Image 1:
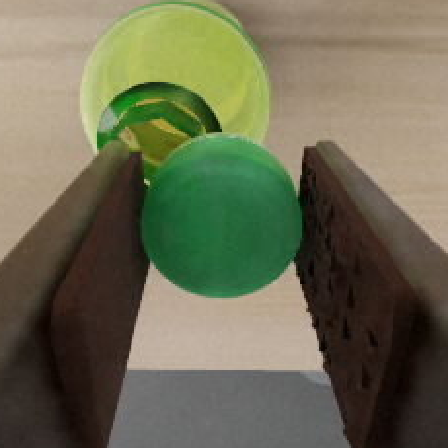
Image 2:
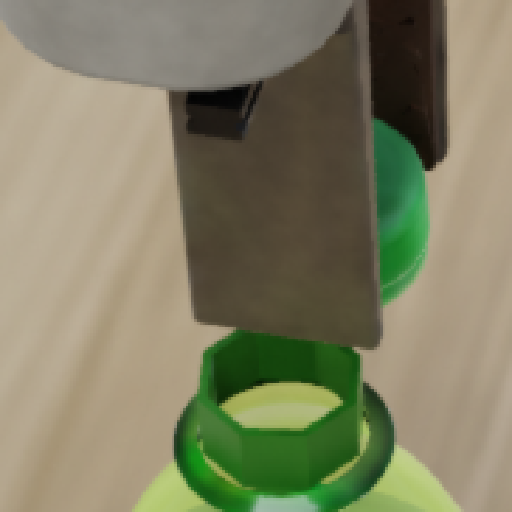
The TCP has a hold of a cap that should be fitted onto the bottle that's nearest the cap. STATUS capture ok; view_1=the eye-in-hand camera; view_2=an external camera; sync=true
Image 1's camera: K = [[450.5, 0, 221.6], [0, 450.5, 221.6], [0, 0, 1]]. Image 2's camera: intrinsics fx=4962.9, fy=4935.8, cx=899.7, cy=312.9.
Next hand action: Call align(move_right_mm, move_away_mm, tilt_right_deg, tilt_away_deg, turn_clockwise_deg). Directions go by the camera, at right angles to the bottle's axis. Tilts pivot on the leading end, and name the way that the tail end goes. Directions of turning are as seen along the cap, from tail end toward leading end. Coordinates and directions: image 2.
align(-8.1, -13.5, 1, -1, 0)
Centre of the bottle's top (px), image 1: x=154, y=164
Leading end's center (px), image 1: x=221, y=201
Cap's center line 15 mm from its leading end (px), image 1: x=221, y=235
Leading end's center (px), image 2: x=327, y=249
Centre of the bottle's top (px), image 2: x=279, y=376
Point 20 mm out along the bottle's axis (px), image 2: x=272, y=281
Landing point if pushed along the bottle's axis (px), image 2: x=331, y=306
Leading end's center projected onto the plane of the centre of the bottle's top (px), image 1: x=221, y=179

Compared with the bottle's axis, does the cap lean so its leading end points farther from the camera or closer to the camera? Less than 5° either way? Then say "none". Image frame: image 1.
none
